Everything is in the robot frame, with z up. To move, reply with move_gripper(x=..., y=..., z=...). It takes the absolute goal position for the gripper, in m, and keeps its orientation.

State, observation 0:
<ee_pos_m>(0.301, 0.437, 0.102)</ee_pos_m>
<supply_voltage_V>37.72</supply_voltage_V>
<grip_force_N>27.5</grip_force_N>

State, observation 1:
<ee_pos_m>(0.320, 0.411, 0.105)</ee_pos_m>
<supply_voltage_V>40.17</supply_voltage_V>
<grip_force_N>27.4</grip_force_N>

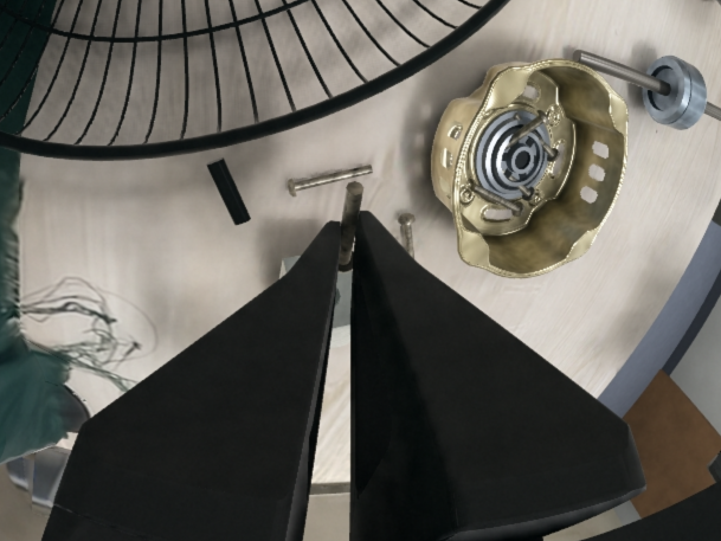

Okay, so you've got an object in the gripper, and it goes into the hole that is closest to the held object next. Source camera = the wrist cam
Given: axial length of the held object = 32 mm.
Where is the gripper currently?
(0.320, 0.411, 0.105)
